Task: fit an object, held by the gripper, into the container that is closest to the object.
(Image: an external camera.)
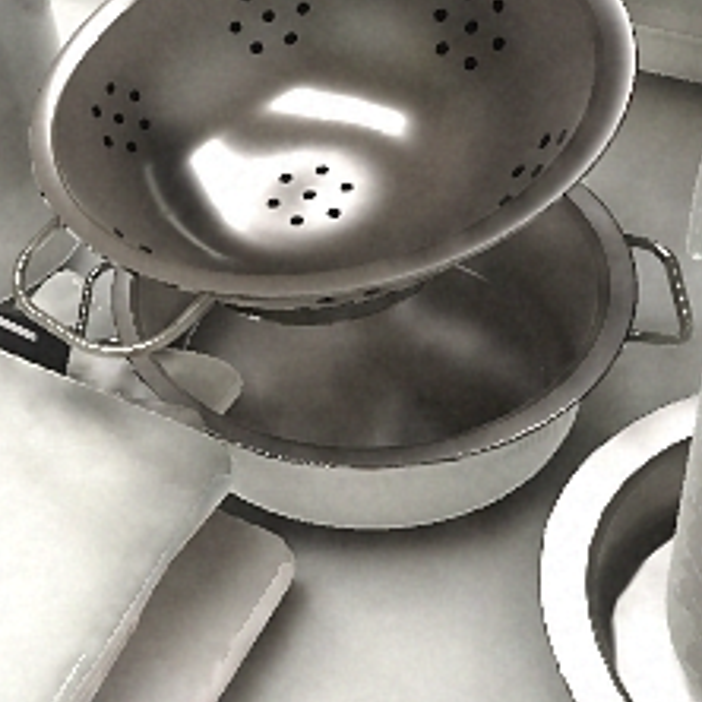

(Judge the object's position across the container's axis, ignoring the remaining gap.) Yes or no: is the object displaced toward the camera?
No

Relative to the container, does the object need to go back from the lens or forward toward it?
Forward toward the lens, 3.3 mm.

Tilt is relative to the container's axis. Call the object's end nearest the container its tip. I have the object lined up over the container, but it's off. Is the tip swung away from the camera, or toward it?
Away from the camera.

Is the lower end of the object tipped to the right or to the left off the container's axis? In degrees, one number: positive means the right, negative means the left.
3

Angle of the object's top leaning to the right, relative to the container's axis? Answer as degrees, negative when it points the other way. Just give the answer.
-3
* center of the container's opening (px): x=347, y=272
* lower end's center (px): x=312, y=216
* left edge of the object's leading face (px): x=174, y=230
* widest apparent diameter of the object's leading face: 296 px
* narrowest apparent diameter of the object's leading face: 204 px
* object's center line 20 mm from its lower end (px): x=303, y=153
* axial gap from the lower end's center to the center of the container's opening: 14.6 mm
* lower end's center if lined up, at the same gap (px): x=346, y=225
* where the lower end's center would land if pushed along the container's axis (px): x=314, y=262
